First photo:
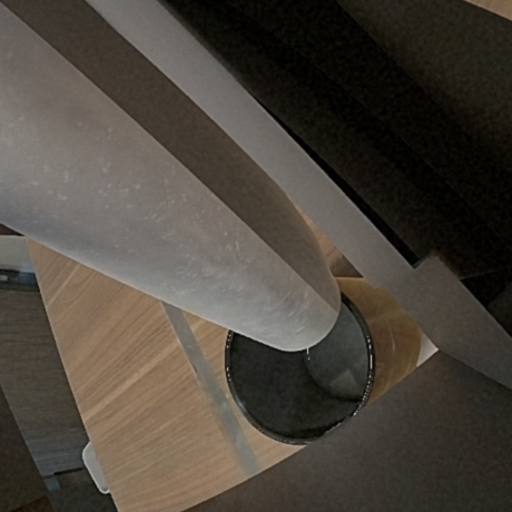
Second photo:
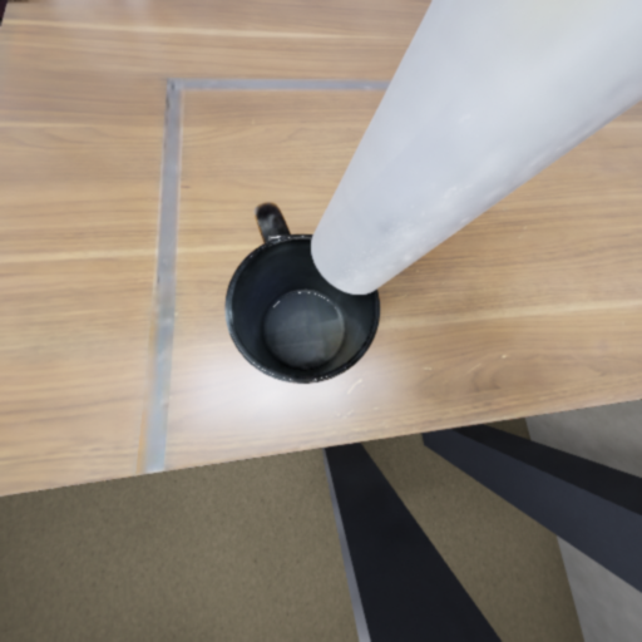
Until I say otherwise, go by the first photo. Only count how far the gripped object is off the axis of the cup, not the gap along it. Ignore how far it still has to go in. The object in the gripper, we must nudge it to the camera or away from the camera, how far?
Away from the camera, 15.2 mm.

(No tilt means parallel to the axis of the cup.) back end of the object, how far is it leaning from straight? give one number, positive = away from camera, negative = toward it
-14.3°

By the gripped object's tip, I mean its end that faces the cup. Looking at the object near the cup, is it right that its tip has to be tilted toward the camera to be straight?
Yes

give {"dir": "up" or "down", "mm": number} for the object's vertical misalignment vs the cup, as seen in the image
{"dir": "up", "mm": 29.0}

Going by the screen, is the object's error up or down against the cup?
The error is up on the screen.

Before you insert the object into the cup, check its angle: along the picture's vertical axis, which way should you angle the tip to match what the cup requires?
Up
